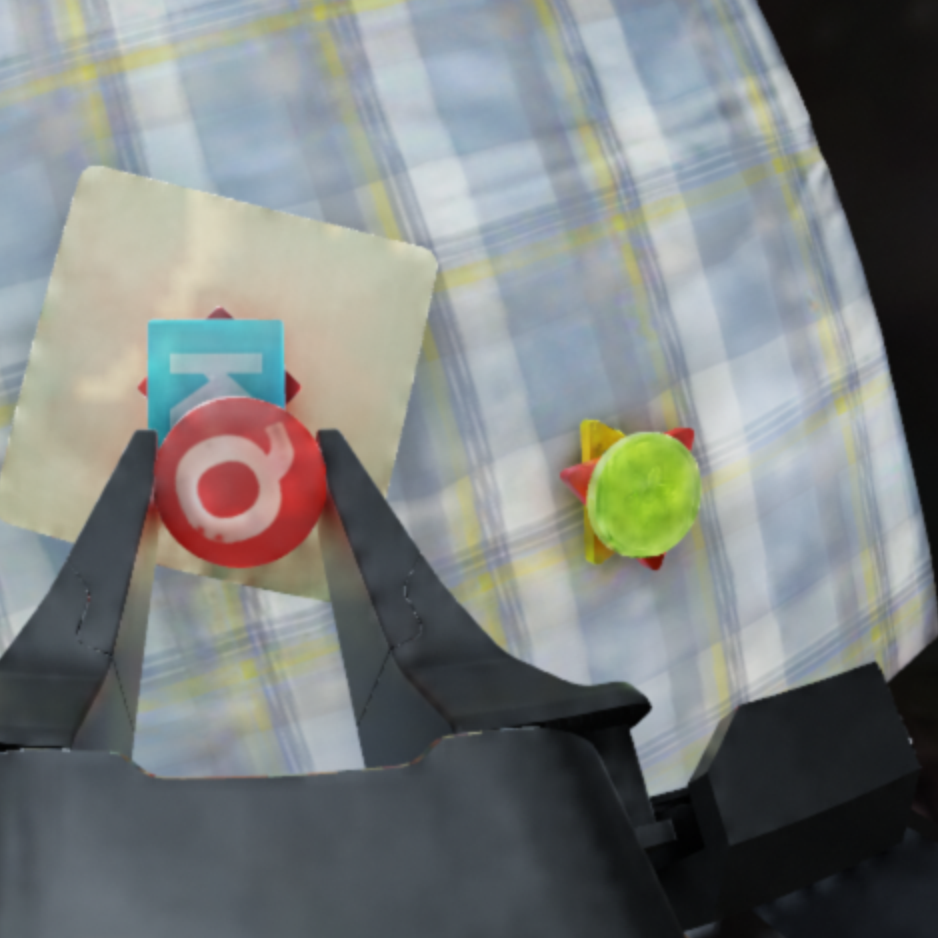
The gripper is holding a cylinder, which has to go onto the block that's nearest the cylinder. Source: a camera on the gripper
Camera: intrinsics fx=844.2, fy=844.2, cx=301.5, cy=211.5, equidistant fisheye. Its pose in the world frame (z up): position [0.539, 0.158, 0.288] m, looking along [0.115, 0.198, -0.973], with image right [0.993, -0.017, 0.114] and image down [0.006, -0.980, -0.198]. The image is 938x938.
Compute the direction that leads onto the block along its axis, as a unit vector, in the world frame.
[0.00, 0.00, -1.00]
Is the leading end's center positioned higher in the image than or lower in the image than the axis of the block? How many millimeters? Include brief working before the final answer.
Leading end at [234, 468], block at [216, 388]
Gap along the axis ≈ 2.1 mm
Pushed straight on, it lands at [234, 467]
Its miss has a component of 79.4 px down in the image
Scale that way ≈ 4.74 px/mm
Offset = 79.4 / 4.74 = 16.8 mm
=> lower, 16.8 mm
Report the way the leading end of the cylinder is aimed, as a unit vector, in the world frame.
[0.00, -0.01, -1.00]
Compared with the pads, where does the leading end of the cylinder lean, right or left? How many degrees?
0 degrees
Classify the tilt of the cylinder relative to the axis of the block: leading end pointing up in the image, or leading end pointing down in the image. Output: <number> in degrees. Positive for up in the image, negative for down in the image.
0
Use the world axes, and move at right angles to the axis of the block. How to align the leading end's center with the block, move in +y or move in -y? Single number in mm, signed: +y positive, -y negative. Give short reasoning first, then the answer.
Move right ≈ -3.8 mm, along [1.00, -0.02, 0.00]
Move down in the image ≈ -16.8 mm, along [-0.02, -1.00, 0.00]
y: -3.8 × -0.02 + -16.8 × -1.0 = 16.9 mm
=> 16.9
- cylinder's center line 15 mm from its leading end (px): [237, 476]
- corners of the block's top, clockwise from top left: [146, 318], [284, 318], [286, 457], [147, 458]
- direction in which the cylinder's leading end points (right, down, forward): [-0.11, 0.21, 0.97]
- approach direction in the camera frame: [-0.11, 0.20, 0.97]
